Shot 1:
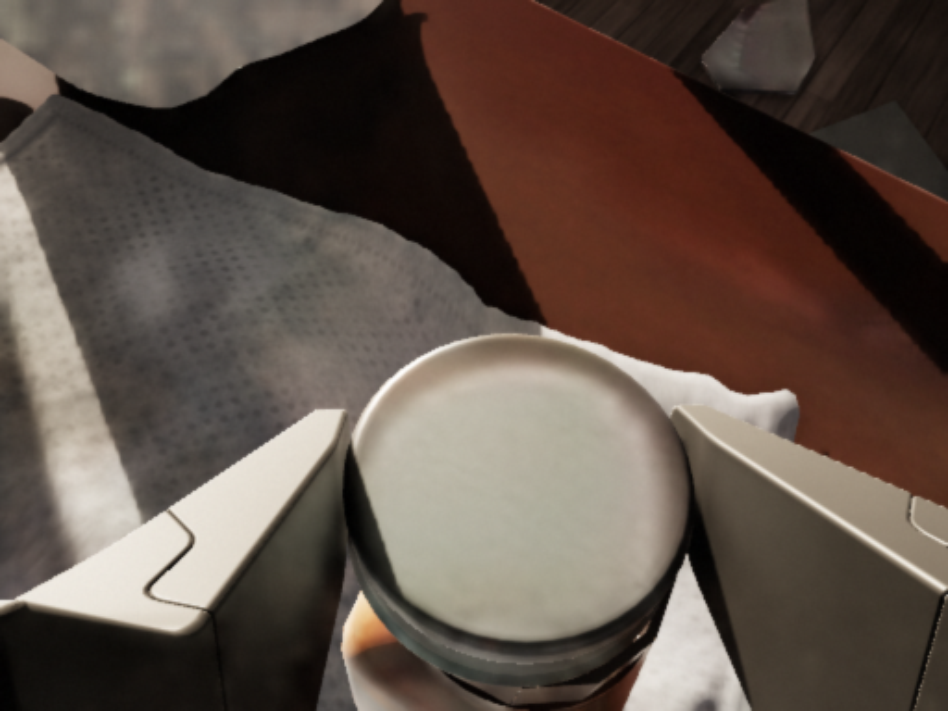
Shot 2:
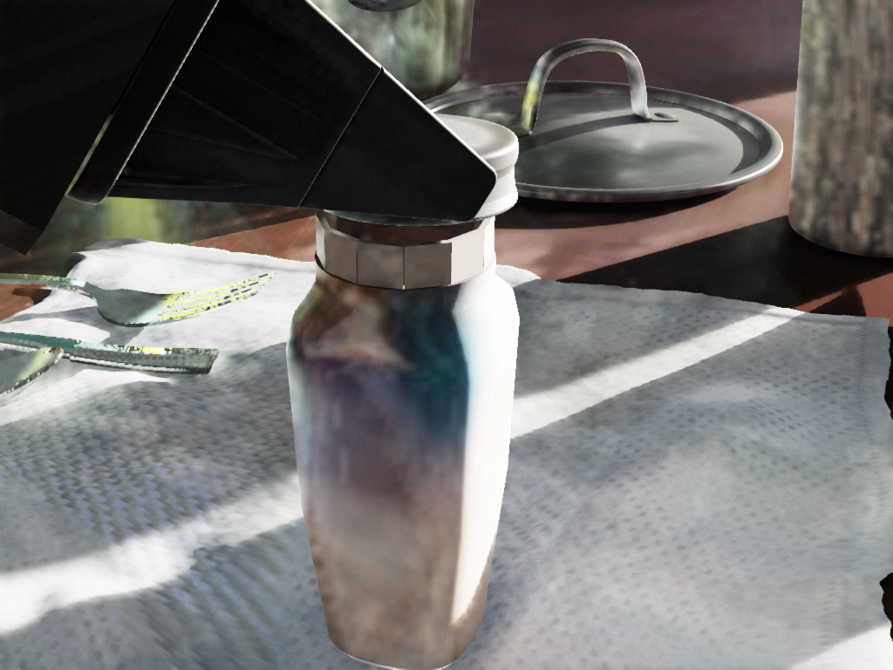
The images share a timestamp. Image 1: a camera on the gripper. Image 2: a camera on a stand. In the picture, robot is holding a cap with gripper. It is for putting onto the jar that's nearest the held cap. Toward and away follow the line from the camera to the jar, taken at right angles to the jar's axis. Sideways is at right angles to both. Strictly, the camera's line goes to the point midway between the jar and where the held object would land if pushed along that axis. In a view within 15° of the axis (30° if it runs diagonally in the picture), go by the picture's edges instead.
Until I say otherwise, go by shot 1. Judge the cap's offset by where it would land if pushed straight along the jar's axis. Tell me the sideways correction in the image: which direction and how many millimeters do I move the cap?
Right, 4.9 mm

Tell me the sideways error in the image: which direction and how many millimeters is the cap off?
Left, 4.9 mm

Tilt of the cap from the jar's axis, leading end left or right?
Right

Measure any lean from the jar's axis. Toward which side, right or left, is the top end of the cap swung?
left

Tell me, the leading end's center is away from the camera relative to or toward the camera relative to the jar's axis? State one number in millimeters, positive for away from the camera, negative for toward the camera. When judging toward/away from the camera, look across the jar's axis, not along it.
0.8

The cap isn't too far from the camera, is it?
Yes, it is.
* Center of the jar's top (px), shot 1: (541, 545)
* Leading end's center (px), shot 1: (511, 518)
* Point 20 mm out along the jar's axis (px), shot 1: (573, 477)
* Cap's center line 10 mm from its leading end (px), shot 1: (518, 483)
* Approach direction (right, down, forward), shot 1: [-0.11, 0.56, 0.82]
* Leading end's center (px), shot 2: (414, 196)
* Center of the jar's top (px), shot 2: (405, 213)
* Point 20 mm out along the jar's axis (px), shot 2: (404, 117)
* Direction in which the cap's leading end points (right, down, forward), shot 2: [-0.01, 0.93, 0.37]
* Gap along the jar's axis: 2.0 mm
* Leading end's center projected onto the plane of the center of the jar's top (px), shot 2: (414, 205)
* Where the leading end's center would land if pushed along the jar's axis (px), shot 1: (508, 524)
